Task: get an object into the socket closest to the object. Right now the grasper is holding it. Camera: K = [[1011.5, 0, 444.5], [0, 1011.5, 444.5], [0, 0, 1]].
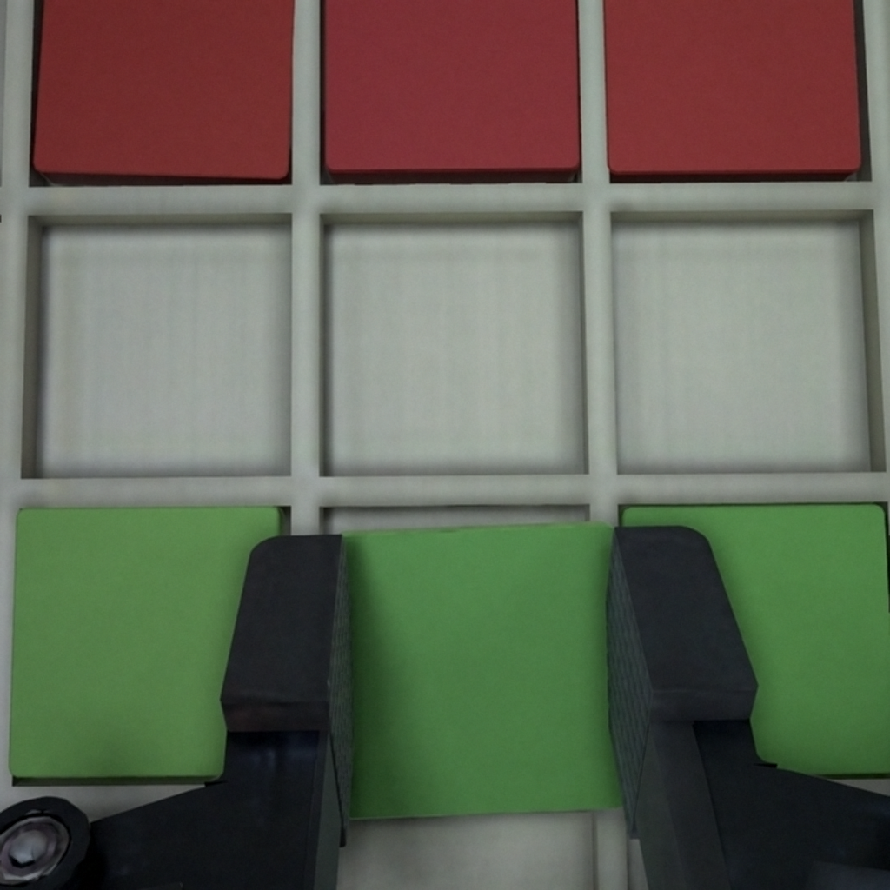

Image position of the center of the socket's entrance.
(455, 642)

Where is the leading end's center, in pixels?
(477, 663)

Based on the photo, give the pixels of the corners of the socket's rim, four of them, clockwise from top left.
(318, 505), (591, 502), (597, 782), (317, 785)

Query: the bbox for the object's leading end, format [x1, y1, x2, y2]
[334, 520, 620, 805]

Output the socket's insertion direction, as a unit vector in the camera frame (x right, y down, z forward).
[0.00, 0.09, 1.00]

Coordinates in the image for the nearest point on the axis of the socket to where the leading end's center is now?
(456, 645)

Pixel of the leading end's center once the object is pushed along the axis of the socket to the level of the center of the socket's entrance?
(476, 659)

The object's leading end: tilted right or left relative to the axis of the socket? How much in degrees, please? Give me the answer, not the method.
0°

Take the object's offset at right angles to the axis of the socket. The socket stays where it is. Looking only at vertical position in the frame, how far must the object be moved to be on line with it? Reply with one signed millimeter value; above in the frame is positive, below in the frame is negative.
+1.6 mm

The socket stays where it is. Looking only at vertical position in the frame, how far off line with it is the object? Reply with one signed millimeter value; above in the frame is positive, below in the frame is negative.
-1.6 mm

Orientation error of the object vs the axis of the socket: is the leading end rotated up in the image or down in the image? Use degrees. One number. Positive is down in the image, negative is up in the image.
-6

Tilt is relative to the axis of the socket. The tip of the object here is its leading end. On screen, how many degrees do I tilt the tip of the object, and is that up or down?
6°, down

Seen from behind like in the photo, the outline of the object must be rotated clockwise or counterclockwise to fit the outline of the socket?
clockwise

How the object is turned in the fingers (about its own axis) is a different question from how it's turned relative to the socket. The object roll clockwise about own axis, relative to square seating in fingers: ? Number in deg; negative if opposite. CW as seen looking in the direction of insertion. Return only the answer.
-1

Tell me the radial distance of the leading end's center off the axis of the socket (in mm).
2.6 mm
